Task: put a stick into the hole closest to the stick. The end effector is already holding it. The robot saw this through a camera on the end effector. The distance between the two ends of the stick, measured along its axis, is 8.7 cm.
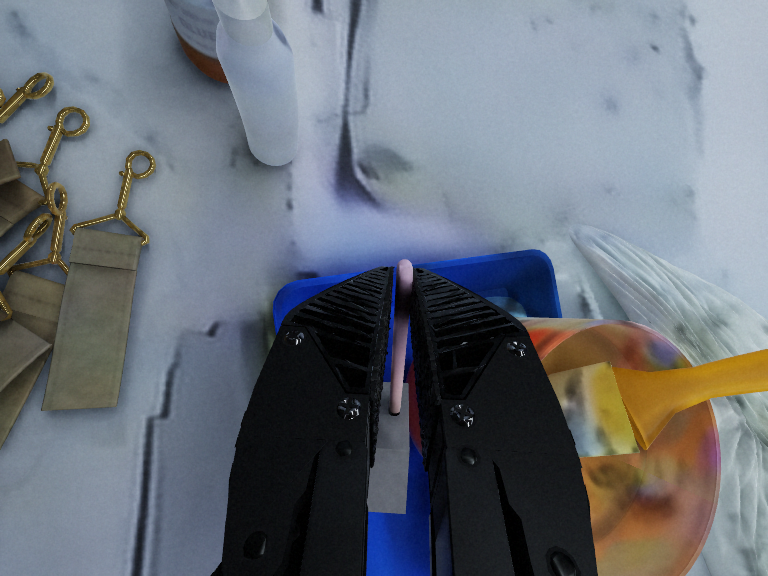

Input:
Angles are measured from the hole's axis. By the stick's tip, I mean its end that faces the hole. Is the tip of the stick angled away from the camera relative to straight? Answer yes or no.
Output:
yes

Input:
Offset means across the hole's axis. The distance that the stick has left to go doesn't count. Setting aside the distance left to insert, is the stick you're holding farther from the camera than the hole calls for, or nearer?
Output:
Nearer

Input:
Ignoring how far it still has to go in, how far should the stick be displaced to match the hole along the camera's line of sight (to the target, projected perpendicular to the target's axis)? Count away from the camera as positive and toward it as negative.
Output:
+2 mm

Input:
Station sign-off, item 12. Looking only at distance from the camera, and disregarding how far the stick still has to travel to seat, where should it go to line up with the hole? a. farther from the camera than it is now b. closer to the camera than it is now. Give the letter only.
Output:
a
